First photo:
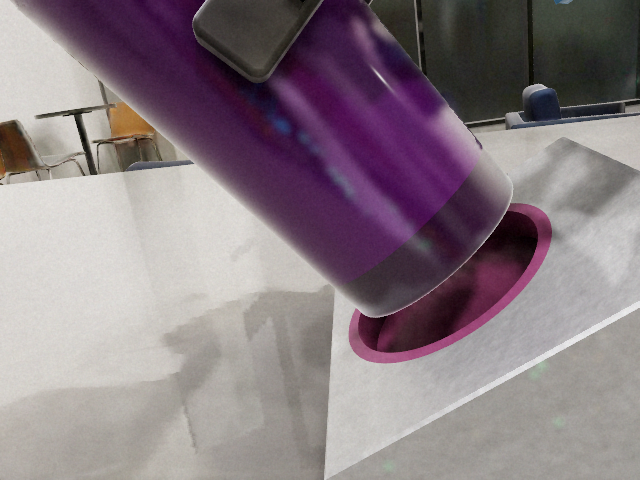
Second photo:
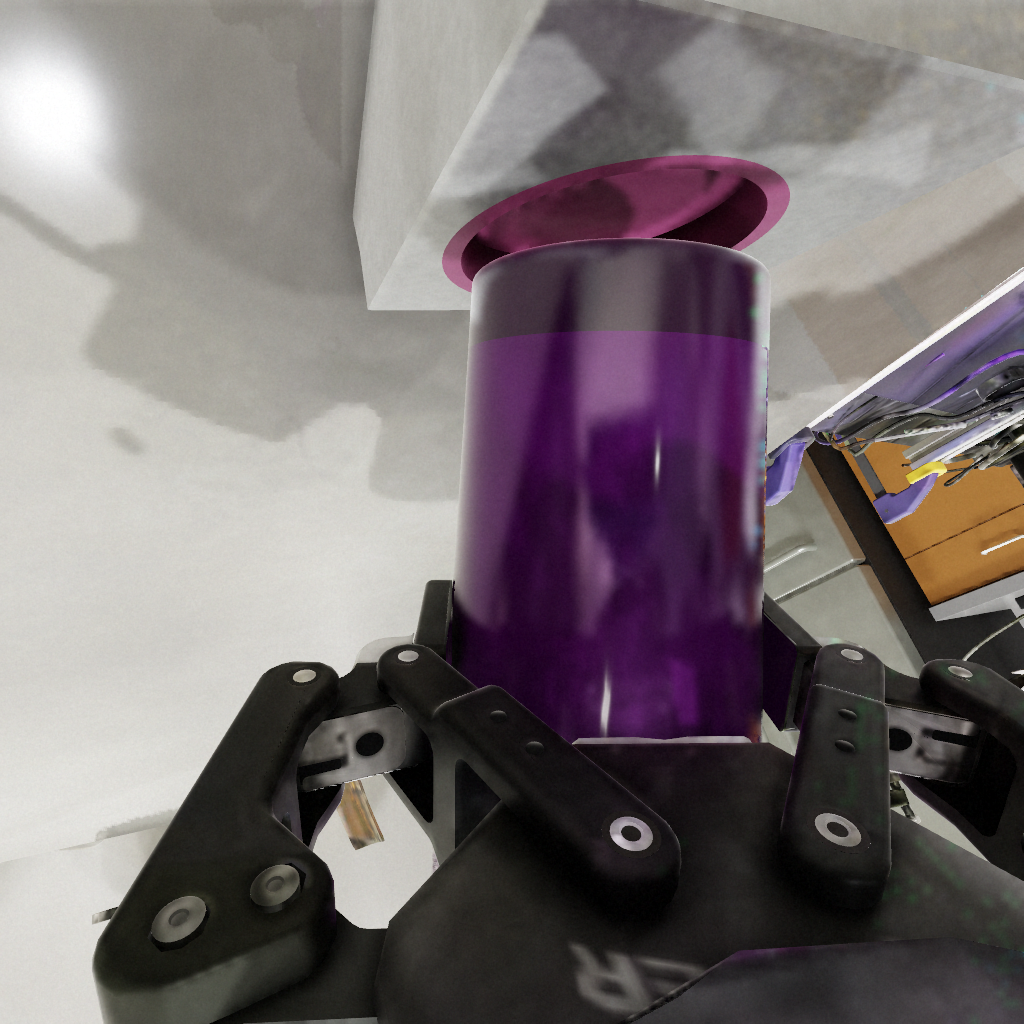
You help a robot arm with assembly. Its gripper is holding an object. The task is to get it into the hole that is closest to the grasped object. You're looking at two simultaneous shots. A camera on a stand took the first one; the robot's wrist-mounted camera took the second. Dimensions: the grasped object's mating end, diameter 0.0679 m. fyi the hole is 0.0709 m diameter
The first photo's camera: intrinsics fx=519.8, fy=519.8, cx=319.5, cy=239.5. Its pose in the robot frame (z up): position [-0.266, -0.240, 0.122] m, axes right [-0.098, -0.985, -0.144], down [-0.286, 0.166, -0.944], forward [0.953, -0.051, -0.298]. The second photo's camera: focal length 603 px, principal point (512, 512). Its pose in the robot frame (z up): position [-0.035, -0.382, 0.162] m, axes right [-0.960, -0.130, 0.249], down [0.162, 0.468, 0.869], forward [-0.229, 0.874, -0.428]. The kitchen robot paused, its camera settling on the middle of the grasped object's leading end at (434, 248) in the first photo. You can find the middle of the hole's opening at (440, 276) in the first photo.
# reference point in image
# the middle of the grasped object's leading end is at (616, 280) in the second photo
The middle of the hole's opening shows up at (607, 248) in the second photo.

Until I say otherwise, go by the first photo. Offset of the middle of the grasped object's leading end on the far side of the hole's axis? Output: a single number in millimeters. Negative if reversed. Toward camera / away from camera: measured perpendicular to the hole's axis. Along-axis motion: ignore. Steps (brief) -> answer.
The first photo: leading end at (434, 248), hole at (440, 276)
The second photo: leading end at (616, 280), hole at (607, 248)
Let g be the gap along the axis, d the offset away from the first photo's camera, and s the offset to the right in the first photo
s ≈ 4.2 mm
In the first photo it looks 8.8 mm out along the axis: 0.9 g + 0.44 d - 0.01 s = 8.8
In the second photo it looks 1.0 mm across the axis (right is positive): -0.88 d + 0.47 s = 1.0
Solving: g = 9.3 mm, d = 1.1 mm
Final answer: +1.1
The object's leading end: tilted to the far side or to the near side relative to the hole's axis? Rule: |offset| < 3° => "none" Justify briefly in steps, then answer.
If it were straight, the object would be seen about 67° from end-on
It's seen about 74° from end-on
Its rear end leans 74 - 67 = 7° to the far side, so its leading end points to the near side
Final answer: Near side
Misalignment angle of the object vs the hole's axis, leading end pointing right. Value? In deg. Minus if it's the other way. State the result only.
+7
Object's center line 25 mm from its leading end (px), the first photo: (385, 197)
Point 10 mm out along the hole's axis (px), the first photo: (424, 255)
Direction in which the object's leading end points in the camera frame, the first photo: [0.70, 0.70, 0.12]
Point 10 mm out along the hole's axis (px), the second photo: (612, 290)
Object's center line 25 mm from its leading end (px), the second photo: (611, 389)
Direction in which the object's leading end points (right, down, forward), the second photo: [0.03, -0.99, -0.13]
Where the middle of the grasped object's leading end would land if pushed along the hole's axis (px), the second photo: (611, 240)
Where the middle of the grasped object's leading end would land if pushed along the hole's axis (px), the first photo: (449, 268)
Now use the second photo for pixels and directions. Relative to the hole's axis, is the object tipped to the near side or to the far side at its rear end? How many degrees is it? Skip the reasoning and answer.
3° to the far side
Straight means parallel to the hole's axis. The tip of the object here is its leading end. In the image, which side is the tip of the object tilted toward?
Right
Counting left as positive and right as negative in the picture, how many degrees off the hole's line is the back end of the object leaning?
9°
